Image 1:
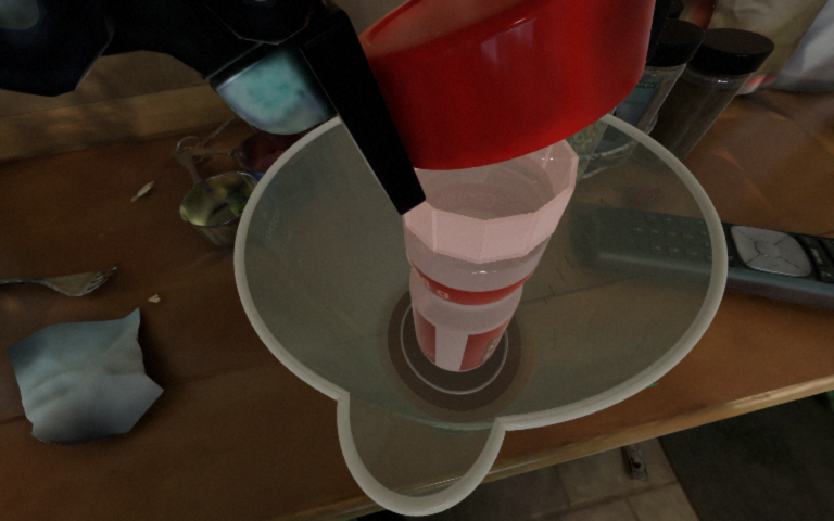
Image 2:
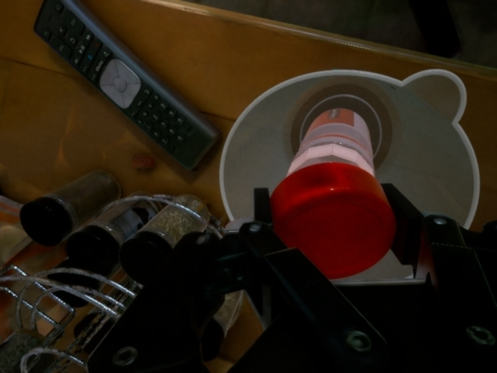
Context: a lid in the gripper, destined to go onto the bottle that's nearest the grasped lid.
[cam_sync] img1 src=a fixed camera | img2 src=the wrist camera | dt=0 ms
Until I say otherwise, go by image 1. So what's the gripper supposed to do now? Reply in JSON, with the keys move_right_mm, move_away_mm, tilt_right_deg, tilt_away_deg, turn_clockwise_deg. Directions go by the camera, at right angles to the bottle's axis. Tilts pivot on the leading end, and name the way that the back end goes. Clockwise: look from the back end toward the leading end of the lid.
{"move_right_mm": -0.4, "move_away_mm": -0.2, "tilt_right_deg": 18, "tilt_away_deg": -3, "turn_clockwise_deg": 0}
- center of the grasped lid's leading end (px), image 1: x=493, y=95
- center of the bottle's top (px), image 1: x=483, y=156
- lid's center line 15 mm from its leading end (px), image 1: x=479, y=15
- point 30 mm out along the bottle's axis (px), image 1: x=502, y=16
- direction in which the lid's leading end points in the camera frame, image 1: [0.36, 0.62, 0.70]
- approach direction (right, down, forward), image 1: [0.07, 0.57, 0.82]
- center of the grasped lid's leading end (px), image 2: x=325, y=210
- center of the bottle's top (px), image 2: x=327, y=197
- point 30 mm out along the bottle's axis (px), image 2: x=324, y=225
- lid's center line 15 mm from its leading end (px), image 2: x=330, y=232
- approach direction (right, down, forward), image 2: [0.26, -0.37, 0.89]
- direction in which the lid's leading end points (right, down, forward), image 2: [0.03, -0.58, 0.81]
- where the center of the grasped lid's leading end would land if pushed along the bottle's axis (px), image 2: x=326, y=197
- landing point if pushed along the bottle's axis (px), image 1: x=484, y=155
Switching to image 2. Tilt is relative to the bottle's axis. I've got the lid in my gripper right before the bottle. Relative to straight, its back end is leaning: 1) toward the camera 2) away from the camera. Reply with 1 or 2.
2
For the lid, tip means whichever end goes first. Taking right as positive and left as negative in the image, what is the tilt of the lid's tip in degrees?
-13.5°
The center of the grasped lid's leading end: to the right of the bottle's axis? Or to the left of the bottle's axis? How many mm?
left, 0.5 mm
